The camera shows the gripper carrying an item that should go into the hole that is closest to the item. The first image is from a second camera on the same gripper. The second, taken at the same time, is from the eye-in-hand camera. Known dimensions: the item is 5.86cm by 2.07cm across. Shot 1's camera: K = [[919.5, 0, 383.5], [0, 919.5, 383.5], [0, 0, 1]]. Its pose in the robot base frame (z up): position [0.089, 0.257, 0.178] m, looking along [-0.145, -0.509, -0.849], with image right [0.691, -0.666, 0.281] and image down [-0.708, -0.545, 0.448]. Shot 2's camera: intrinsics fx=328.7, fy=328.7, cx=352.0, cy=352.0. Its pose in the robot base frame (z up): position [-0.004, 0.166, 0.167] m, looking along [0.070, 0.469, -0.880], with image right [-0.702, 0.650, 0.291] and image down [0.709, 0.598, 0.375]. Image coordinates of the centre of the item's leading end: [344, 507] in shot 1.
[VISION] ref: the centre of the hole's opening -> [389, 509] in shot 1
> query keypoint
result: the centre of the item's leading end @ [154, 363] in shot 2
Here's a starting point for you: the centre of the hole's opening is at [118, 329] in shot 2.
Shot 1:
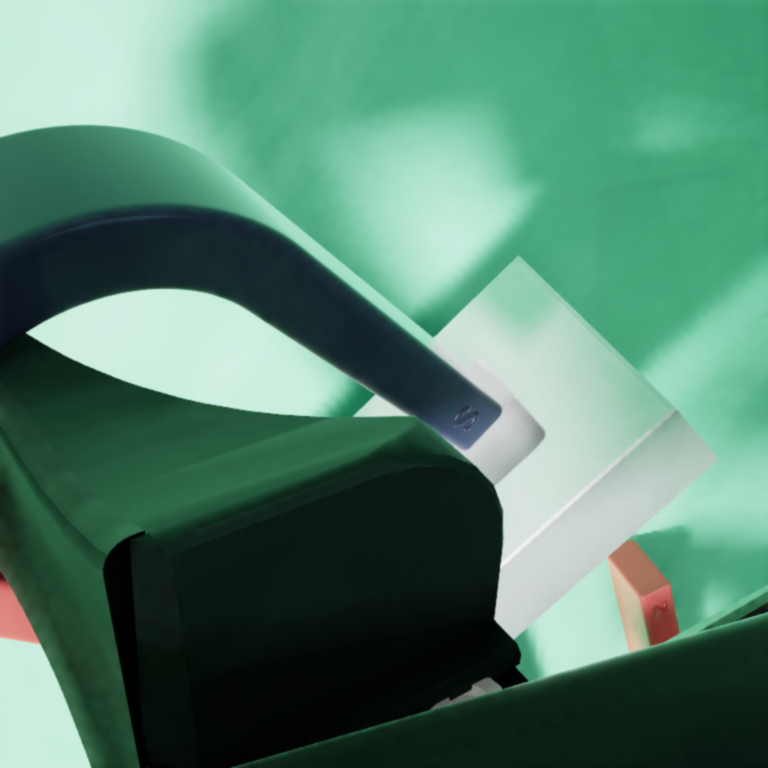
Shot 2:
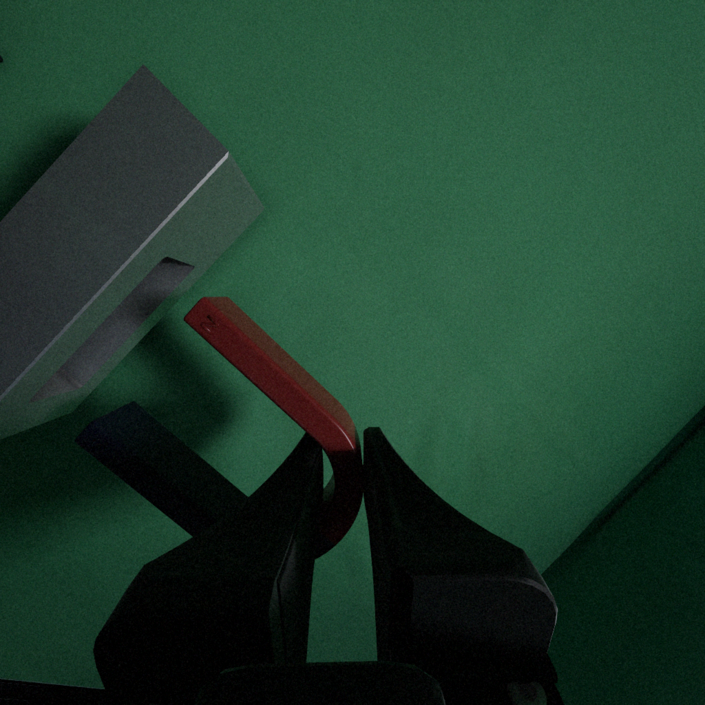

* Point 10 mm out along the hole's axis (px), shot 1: [358, 494]
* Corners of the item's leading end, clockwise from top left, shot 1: [433, 337], [509, 412], [250, 683], [199, 589]
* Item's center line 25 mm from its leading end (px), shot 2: [215, 416]
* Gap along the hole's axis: 16.1 mm
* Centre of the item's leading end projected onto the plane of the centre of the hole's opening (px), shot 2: [112, 327]
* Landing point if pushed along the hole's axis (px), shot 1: [395, 530]

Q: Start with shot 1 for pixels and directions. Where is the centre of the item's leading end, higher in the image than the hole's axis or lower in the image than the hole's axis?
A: Lower

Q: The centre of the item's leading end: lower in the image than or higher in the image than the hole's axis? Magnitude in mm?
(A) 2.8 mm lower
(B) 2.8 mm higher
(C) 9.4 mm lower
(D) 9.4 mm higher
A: A

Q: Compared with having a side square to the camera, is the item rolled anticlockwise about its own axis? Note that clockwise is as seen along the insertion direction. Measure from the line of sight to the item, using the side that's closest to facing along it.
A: No

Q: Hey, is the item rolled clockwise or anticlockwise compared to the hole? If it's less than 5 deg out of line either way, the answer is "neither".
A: neither

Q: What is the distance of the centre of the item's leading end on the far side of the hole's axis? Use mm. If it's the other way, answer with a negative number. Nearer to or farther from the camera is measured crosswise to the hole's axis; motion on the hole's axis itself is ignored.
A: -2.9

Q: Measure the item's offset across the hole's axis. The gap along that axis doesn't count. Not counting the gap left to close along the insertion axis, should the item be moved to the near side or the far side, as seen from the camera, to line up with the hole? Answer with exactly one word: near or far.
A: far

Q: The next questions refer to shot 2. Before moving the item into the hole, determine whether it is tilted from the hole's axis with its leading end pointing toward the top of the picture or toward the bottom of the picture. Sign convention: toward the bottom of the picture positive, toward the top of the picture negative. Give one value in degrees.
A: 0
